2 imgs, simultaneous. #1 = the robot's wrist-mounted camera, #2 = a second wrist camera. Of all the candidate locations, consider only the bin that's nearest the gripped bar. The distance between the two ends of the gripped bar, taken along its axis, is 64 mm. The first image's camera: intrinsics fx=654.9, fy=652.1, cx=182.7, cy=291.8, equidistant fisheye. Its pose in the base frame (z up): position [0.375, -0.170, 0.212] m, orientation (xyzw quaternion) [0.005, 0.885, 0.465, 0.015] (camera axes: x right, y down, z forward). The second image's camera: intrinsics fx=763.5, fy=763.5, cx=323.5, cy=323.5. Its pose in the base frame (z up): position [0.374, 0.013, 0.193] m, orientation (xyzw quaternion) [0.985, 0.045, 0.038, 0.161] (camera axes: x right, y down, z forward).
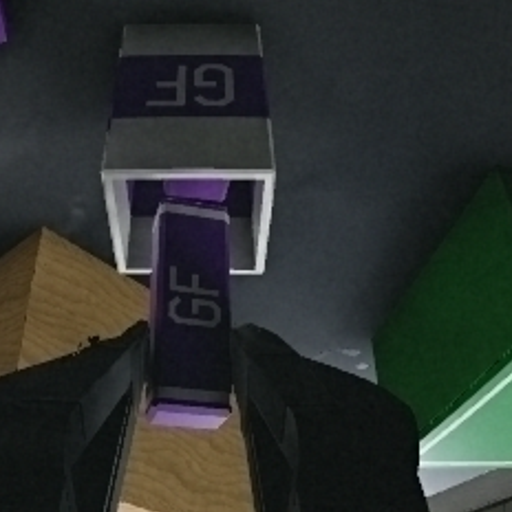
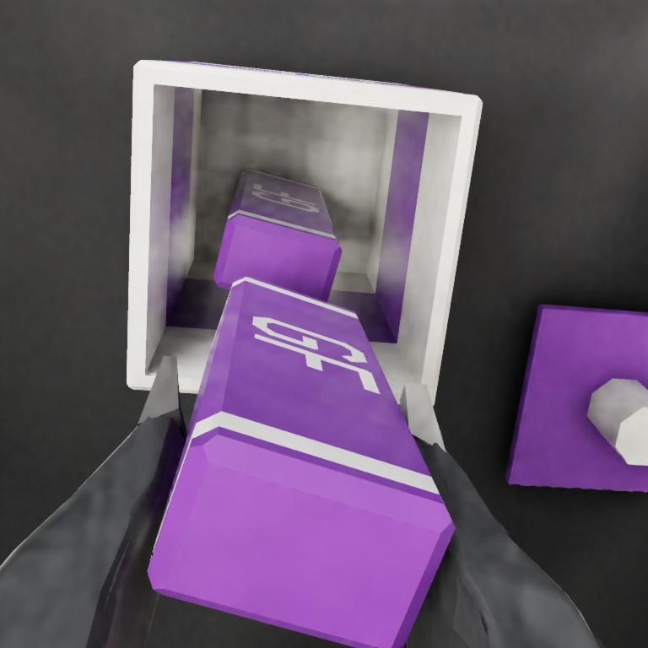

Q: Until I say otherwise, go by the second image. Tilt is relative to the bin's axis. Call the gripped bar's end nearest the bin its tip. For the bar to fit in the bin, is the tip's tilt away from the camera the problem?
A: Yes
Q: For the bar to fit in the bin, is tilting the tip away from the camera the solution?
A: No
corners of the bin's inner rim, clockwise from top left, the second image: [153, 83], [462, 115], [419, 394], [144, 375]
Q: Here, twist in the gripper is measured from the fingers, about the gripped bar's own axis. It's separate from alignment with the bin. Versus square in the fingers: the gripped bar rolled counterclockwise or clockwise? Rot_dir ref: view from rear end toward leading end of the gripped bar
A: clockwise
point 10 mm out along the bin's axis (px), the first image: [188, 253]
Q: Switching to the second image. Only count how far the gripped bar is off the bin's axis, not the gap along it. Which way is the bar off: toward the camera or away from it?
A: Away from the camera, 11 mm.
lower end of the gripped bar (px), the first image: [190, 212]
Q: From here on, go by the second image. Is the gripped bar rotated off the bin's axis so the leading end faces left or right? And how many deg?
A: left, 0.6 degrees
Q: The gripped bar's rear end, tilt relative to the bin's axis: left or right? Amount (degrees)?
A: right, 0.6 degrees
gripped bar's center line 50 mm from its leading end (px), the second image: [296, 474]
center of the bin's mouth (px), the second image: [296, 251]
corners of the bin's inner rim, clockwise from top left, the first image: [111, 179], [265, 178], [255, 270], [125, 269]
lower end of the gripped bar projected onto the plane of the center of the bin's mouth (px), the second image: [286, 323]
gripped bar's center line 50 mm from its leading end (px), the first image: [188, 369]
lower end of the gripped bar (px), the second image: [286, 331]
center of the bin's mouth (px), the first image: [189, 227]
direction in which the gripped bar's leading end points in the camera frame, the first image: [0.02, -0.87, 0.50]
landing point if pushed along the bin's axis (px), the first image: [190, 202]
